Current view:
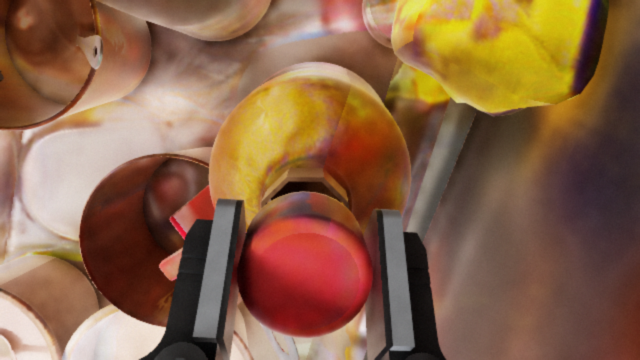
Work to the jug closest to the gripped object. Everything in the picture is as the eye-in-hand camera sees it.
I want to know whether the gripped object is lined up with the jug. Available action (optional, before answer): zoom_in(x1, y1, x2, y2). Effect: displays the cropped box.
zoom_in(210, 150, 400, 340)
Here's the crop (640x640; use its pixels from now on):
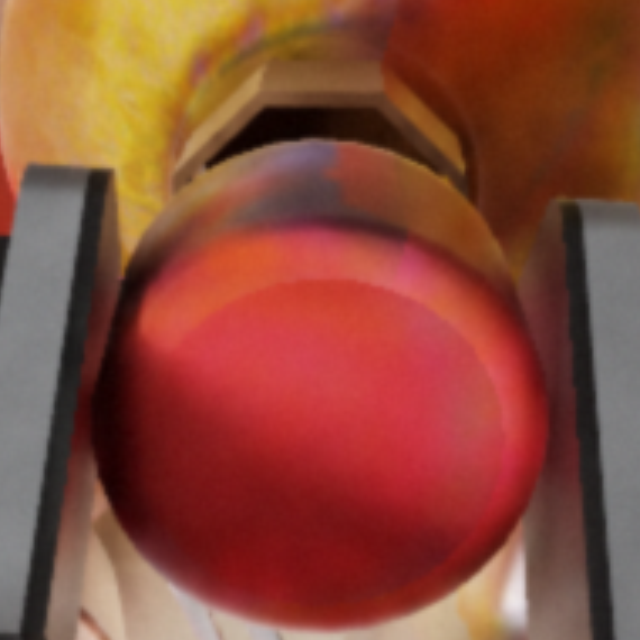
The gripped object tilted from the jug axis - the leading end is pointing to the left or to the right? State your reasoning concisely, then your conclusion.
Leading end at (317,325)
20 mm back along its center line: (324,435)
If it were straight, that would be at (308,416)
The difference has a component of 17.8 px to the right
At about 12.96 px/mm, that's 17.8 / 12.96 = 1.4 mm
Its back end leans asin(1.4 / 20) = 4° that way, so its leading end points to the left
Final answer: Left
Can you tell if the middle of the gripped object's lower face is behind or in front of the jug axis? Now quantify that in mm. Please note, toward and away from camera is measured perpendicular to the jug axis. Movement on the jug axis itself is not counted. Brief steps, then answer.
Leading end at (317,325), jug at (320,235)
Gap along the axis ≈ 10.8 mm
Pushed straight on, it lands at (320,285)
Its miss has a component of 49.9 px away from the viewer
Scale that way ≈ 9.92 px/mm
Offset = 49.9 / 9.92 = 5.0 mm
Final answer: Behind, 5.0 mm
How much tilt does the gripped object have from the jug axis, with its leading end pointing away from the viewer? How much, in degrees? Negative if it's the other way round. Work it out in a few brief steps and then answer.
Leading end at (317,325)
20 mm back along its center line: (324,435)
If it were straight, that would be at (308,416)
The difference has a component of 17.6 px away from the viewer
At about 12.09 px/mm, that's 17.6 / 12.09 = 1.5 mm
Its back end leans asin(1.5 / 20) = 4° that way, so its leading end points toward the viewer
Final answer: -4
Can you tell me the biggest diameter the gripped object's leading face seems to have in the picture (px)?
397 px
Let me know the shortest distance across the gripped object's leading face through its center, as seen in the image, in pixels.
361 px
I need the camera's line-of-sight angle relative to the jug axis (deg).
17°
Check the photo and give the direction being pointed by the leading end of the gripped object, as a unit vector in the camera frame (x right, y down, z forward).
[-0.06, -0.29, 0.96]
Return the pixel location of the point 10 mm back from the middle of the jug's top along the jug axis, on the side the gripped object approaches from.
(316,268)
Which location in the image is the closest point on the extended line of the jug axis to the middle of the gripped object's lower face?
(316,271)
